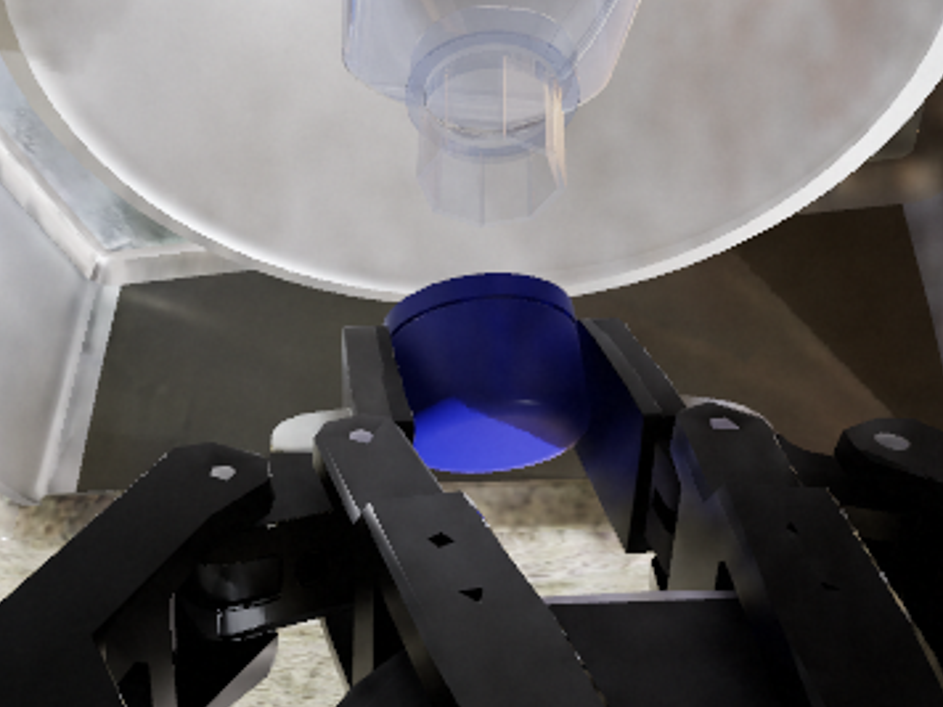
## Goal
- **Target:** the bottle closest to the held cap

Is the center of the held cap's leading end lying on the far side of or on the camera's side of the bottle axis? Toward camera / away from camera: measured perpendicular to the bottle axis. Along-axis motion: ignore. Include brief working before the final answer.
Leading end at (477,322), bottle at (491,184)
Gap along the axis ≈ 26.0 mm
Pushed straight on, it lands at (479,199)
Its miss has a component of 14.6 px away from the camera
Scale that way ≈ 3.58 px/mm
Offset = 14.6 / 3.58 = 4.1 mm
Final answer: far side
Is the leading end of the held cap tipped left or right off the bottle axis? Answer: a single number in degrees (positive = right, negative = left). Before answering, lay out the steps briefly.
Leading end at (477,322)
20 mm back along its center line: (492,432)
If it were straight, that would be at (476,430)
The difference has a component of 16.1 px right
At about 6.41 px/mm, that's 16.1 / 6.41 = 2.5 mm
Its tail end leans asin(2.5 / 20) = 7° that way, so its leading end points left
Final answer: -7
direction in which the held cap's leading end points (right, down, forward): [-0.05, -0.89, 0.46]
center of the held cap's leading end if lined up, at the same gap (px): (490,309)
